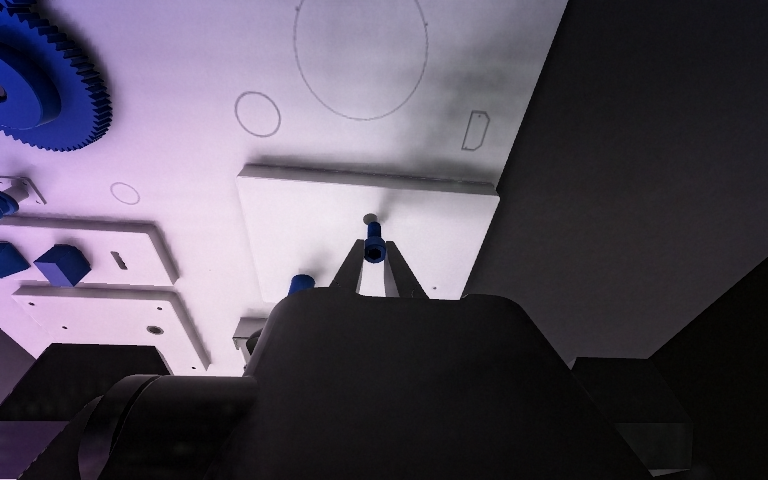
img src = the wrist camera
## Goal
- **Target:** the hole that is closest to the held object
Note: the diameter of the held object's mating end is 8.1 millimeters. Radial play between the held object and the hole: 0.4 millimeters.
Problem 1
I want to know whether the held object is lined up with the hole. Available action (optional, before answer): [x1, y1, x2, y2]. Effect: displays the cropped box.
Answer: [330, 170, 430, 270]
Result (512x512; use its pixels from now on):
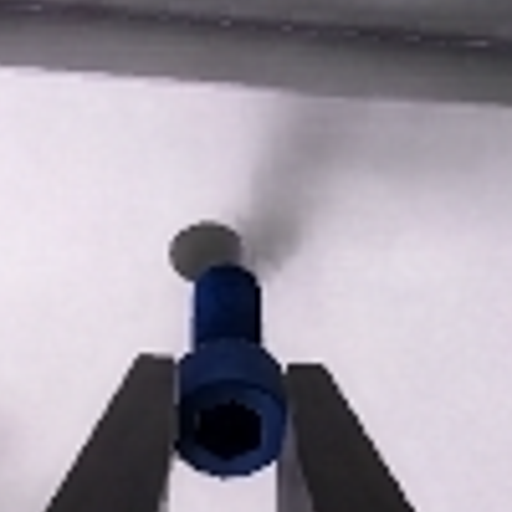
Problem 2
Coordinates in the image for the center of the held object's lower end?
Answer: (226, 291)
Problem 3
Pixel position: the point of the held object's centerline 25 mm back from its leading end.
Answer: (228, 412)
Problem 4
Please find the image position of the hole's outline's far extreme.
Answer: (208, 285)
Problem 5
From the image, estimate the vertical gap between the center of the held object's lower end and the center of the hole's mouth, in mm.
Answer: 4 mm
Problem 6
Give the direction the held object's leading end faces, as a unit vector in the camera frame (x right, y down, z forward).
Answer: [-0.03, -0.54, 0.84]
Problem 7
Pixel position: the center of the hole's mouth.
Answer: (208, 254)
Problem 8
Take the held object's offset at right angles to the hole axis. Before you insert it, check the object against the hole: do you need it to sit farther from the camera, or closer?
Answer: Closer
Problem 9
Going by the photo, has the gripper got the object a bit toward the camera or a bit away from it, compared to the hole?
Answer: A bit away from the camera, 2 mm.
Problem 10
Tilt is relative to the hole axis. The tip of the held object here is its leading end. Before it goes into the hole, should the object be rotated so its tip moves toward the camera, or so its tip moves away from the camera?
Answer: It should be rotated so its tip moves toward the camera.
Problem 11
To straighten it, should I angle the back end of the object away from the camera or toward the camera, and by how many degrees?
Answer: Away from the camera, 5.9 degrees
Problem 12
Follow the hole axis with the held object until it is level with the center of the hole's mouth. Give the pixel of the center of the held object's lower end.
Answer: (226, 270)
